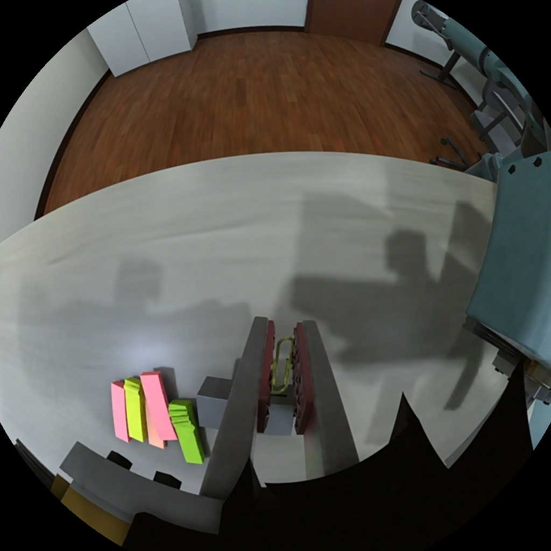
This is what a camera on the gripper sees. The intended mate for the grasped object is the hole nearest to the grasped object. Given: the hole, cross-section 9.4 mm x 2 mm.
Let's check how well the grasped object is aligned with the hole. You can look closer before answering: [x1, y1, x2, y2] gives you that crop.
[220, 320, 320, 420]
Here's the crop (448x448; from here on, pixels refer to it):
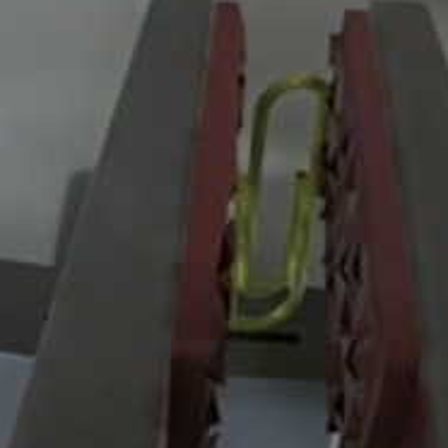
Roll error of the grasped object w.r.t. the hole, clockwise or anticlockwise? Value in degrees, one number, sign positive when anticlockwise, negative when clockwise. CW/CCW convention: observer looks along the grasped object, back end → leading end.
+22
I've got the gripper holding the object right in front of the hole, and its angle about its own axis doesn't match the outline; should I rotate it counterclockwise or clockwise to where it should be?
Rotate it 22° clockwise.
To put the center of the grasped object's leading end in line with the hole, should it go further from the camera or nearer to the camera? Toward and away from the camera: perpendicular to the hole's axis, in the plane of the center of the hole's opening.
Further
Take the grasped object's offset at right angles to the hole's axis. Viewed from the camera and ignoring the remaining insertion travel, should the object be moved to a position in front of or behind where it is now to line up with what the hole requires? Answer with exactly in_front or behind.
behind
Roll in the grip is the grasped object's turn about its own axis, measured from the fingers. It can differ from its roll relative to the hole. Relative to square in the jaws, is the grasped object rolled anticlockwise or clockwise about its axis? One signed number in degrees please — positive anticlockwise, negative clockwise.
+23
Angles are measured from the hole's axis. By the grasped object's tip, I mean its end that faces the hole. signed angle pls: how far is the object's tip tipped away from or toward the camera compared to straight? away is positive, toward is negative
+14°
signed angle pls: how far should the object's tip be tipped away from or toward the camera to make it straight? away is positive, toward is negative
-14°
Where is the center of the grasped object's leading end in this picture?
(259, 327)
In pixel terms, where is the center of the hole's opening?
(257, 336)
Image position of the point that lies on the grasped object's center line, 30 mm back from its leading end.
(287, 104)
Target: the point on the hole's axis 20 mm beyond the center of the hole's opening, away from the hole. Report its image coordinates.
(275, 176)
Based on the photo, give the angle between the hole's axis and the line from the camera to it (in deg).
54°
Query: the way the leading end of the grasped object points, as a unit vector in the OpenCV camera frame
[-0.07, 0.94, 0.32]
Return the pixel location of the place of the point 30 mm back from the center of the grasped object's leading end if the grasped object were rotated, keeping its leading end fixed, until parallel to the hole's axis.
(288, 65)
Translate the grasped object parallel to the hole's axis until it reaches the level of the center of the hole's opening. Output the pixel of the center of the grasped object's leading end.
(257, 346)
